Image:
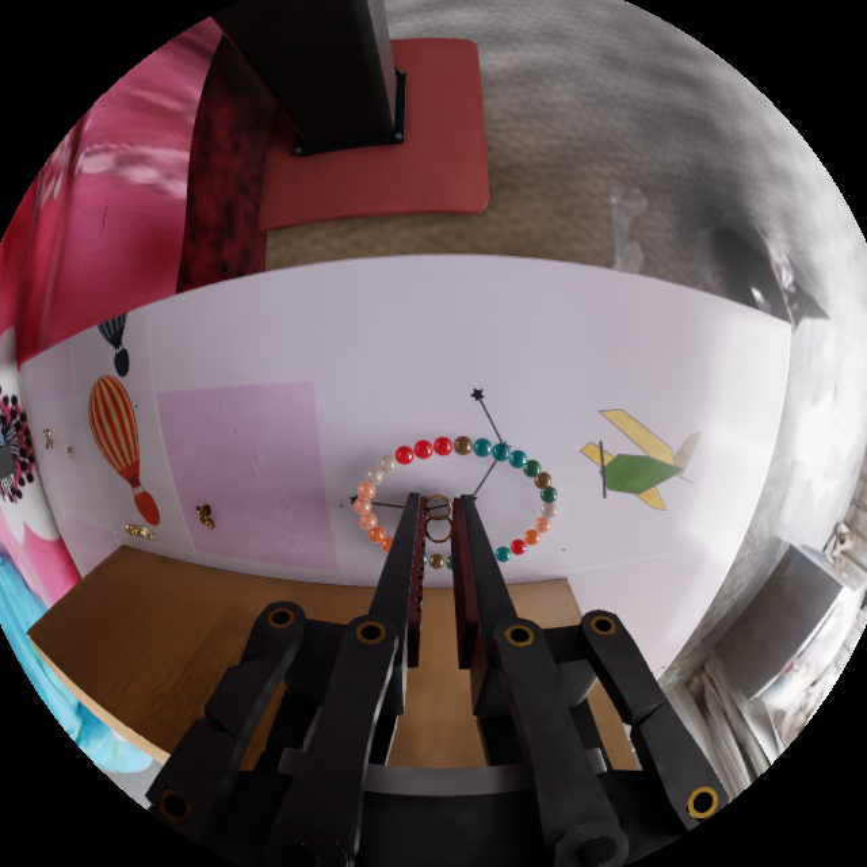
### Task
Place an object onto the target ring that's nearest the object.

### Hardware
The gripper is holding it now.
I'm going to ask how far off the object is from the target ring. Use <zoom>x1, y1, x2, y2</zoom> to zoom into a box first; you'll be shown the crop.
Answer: <zoom>360, 450, 500, 590</zoom>
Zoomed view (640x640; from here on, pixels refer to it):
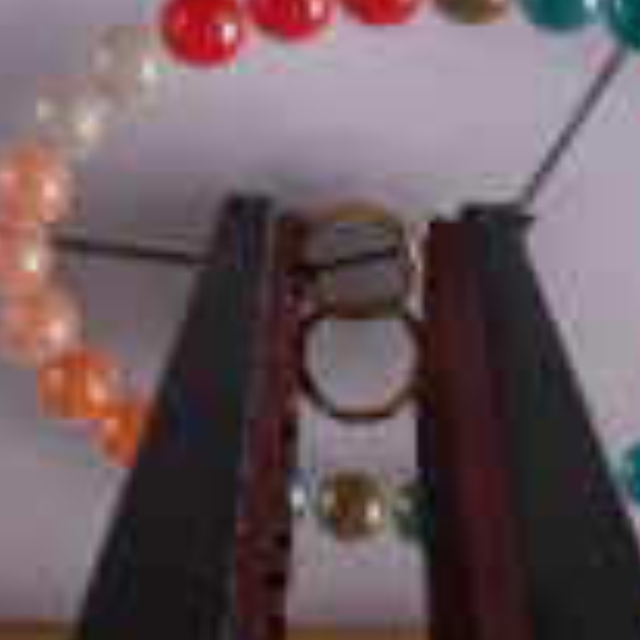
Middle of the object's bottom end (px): (356, 356)
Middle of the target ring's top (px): (356, 272)
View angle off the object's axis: 11°
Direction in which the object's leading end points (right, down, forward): [-0.01, 0.10, 0.99]
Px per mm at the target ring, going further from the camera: 9.1
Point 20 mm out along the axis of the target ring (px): (358, 390)
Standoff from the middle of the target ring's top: 4.9 mm
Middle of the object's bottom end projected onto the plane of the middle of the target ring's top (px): (355, 329)
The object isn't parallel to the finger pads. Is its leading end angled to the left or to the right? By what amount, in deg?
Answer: Unclear from this view: probably between 24° left and 32° right. I'd look again from closer, or from another side.
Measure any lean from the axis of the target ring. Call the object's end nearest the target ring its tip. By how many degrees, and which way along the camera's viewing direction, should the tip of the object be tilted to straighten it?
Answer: 22° toward the camera
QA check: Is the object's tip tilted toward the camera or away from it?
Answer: The tip is tilted 22° away from the camera.
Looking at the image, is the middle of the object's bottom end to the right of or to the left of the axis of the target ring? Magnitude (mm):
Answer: Left, 0.1 mm
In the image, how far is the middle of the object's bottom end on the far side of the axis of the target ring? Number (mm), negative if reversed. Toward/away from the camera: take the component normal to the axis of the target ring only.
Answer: 6.5
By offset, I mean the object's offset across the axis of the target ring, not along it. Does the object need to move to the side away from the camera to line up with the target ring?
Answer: No
